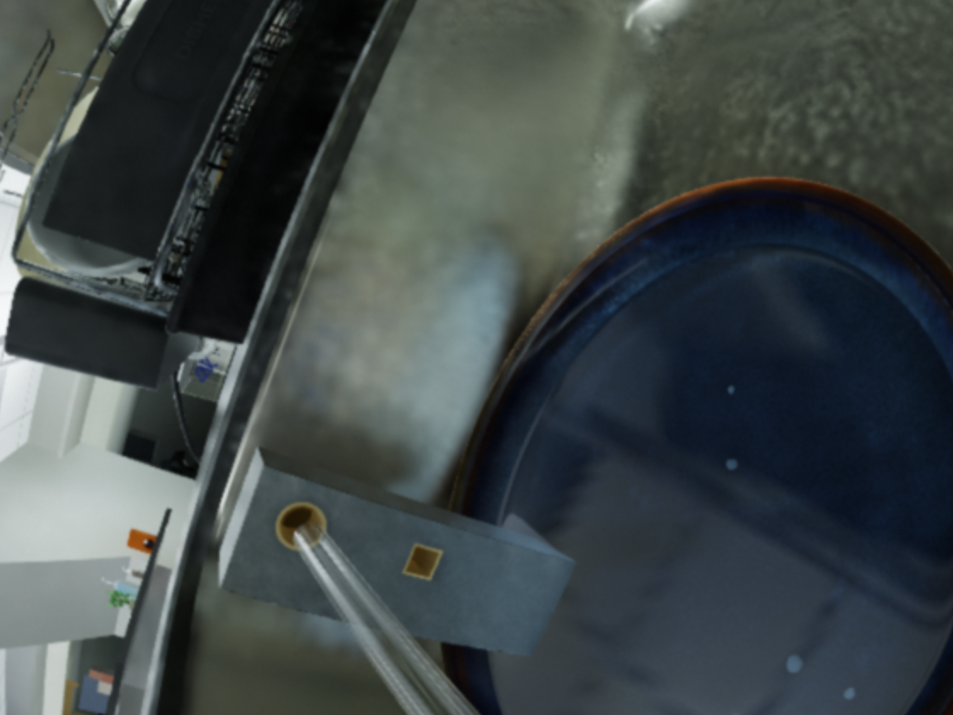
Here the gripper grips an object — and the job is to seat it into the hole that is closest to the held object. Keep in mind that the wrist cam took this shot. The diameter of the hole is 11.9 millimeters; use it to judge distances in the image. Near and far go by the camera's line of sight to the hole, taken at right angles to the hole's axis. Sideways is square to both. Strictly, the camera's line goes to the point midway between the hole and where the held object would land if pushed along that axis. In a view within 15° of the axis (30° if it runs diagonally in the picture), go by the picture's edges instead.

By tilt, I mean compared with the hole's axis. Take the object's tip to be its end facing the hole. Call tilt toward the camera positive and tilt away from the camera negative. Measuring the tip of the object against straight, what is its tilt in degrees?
+7.3°
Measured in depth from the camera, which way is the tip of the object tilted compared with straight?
Toward the camera
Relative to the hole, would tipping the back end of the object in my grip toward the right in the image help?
No
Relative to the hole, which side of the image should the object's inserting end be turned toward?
Right
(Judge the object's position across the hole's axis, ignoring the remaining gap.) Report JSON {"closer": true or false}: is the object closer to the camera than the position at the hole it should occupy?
{"closer": true}
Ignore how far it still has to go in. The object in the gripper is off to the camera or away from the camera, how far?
To the camera, 3 mm.
